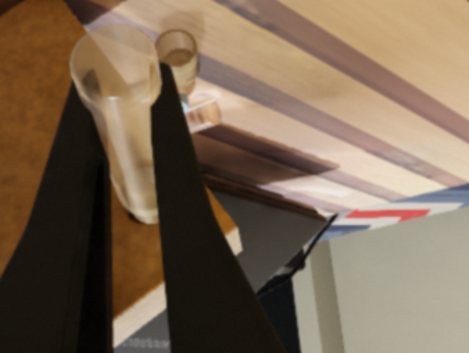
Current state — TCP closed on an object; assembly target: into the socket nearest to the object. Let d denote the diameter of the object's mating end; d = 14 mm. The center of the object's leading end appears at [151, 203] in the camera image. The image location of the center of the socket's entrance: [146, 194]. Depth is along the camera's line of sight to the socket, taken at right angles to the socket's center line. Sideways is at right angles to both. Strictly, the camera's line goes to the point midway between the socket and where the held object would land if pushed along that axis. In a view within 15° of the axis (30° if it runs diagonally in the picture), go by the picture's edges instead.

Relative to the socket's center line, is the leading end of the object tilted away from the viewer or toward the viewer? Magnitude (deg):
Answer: toward, 2°
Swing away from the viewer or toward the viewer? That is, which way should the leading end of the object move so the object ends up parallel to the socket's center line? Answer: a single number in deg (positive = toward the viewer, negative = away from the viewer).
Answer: -2
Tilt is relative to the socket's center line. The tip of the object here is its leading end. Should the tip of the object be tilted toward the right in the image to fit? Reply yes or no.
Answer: yes
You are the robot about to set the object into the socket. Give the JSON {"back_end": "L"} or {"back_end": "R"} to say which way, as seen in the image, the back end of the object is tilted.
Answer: {"back_end": "R"}
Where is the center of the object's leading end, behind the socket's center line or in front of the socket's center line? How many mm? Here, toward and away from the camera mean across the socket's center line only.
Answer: in front, 3 mm
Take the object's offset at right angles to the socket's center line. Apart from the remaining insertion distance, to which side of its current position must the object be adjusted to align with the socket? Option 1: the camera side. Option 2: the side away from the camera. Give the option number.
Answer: 2
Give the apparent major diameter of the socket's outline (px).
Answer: 61 px
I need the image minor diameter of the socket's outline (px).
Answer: 57 px
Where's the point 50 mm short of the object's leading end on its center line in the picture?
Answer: [129, 110]
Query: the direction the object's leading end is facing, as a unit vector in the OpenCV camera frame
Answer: [0.05, 0.47, 0.88]
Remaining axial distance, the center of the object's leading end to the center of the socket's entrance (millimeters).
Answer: 2 mm
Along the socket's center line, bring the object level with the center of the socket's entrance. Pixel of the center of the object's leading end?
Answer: [153, 205]
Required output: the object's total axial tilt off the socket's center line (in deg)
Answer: 6°
